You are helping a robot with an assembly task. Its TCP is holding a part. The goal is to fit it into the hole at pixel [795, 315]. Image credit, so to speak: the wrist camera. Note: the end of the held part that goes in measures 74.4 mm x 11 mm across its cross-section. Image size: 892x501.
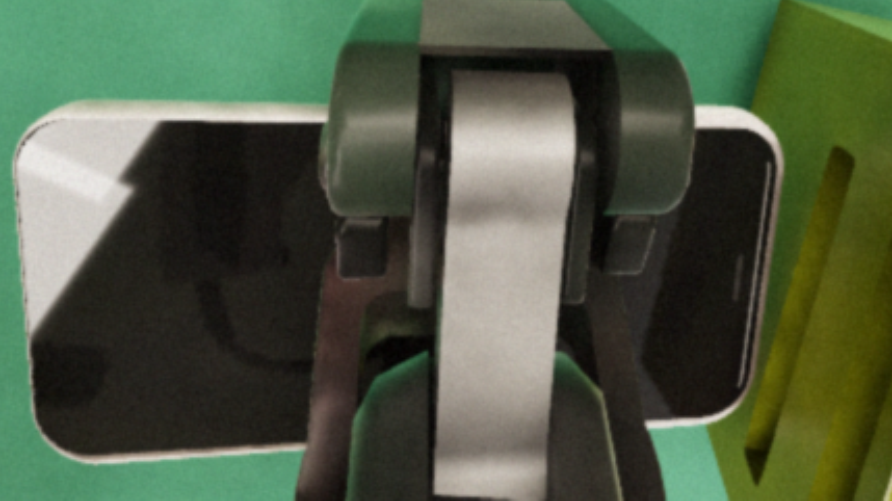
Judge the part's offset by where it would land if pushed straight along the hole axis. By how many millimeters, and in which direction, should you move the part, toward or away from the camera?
7.6 mm toward the camera

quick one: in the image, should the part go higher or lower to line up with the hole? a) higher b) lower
b

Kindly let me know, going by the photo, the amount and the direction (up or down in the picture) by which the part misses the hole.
Up, 9.2 mm

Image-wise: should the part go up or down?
Down

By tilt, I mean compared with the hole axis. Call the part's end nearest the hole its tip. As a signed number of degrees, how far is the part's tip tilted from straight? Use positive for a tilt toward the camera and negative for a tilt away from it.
-4°

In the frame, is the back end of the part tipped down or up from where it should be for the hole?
down

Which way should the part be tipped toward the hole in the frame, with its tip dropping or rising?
dropping

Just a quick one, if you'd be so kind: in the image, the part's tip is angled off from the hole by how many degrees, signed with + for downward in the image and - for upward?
-11°
